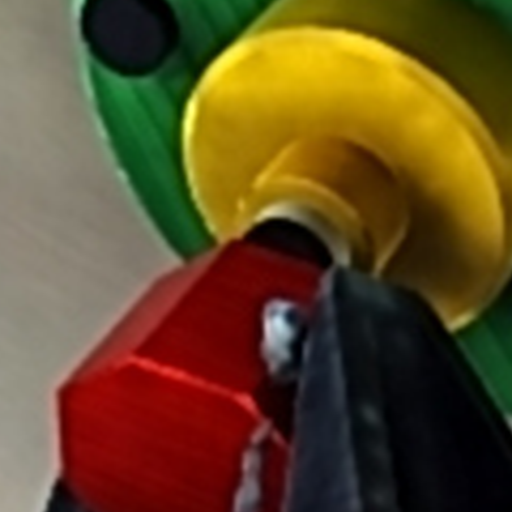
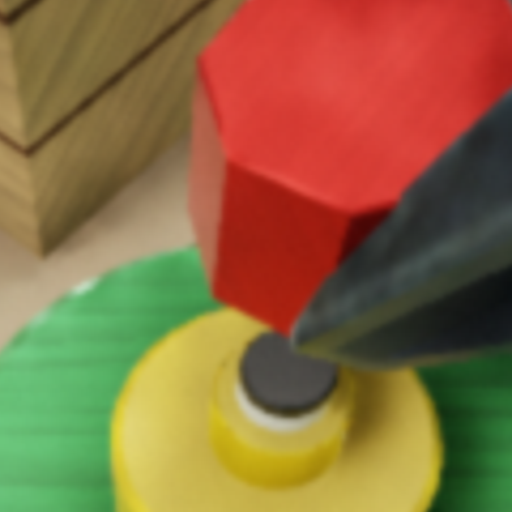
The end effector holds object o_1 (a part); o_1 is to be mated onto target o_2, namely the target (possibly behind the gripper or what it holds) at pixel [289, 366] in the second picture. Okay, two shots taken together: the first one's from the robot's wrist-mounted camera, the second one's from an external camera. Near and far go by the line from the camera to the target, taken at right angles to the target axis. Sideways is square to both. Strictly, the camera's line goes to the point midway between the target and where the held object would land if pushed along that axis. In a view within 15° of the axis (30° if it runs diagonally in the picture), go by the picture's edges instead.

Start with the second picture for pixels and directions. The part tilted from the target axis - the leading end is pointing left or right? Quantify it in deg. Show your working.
Leading end at (331, 231)
10 mm back along its center line: (357, 130)
If it were straight, that would be at (356, 129)
The difference has a component of 1.4 px right
At about 15.68 px/mm, that's 1.4 / 15.68 = 0.1 mm
Its tail end leans asin(0.1 / 10) = 1° that way, so its leading end points left
Final answer: 1° left
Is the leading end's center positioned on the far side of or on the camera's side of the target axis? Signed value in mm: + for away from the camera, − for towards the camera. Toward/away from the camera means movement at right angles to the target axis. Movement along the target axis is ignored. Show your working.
The second picture: leading end at (331, 231), target at (289, 366)
The first picture: leading end at (285, 360), target at (280, 271)
Let g be the gap along the axis, d the offset away from the second picture's camera, and s the offset to the right in the second picture
s ≈ 0.7 mm
In the second picture it looks 10.2 mm out along the axis: 0.55 g + 0.84 d - 0.01 s = 10.2
In the first picture it looks 4.8 mm out along the axis: 0.7 g - 0.52 d + 0.49 s = 4.8
Solving: g = 10.4 mm, d = 5.4 mm
Final answer: 5.4
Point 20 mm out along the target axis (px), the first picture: (152, 427)
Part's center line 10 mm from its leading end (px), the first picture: (220, 446)
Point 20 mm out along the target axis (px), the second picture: (328, 195)
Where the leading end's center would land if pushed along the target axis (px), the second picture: (311, 313)
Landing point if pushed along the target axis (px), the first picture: (346, 281)
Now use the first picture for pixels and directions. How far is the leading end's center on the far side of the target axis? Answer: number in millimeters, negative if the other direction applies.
-3.4
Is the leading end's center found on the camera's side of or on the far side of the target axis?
Camera's side
